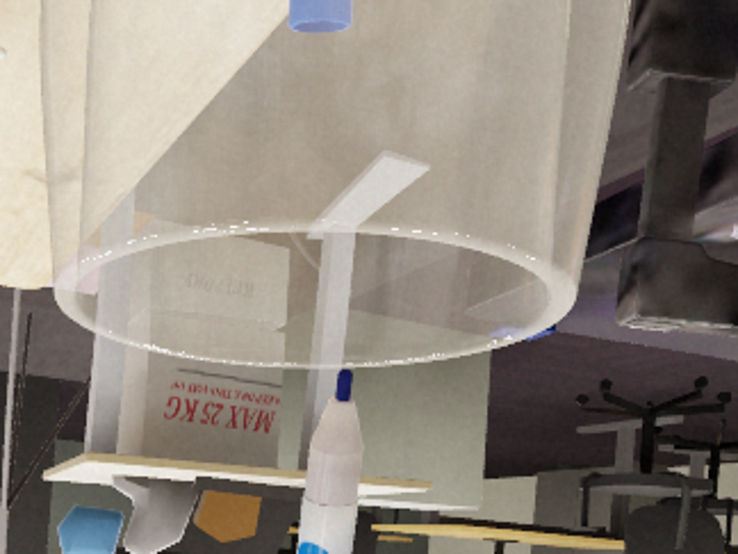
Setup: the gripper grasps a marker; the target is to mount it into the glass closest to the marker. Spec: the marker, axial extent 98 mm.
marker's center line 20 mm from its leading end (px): (332, 484)
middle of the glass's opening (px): (301, 317)
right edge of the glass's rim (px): (543, 318)
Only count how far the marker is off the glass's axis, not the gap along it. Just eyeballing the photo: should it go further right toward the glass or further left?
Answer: It should go further left.
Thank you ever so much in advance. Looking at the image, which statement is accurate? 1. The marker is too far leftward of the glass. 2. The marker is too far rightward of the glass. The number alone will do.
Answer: 2
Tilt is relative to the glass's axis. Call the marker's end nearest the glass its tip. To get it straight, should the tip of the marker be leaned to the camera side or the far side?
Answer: Lean it 26.0° to the far side.
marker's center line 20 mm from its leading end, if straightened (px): (338, 493)
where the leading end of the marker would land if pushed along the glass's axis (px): (348, 322)
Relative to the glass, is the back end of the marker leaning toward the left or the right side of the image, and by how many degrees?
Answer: Toward the left side, 2.5 degrees
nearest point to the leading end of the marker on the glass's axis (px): (298, 363)
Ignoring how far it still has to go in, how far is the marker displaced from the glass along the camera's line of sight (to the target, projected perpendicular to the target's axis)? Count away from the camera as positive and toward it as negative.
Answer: +3 mm
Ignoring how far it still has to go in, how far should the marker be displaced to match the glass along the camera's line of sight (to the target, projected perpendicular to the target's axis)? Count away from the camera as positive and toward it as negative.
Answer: -3 mm
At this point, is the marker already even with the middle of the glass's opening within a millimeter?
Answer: no
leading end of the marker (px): (346, 369)
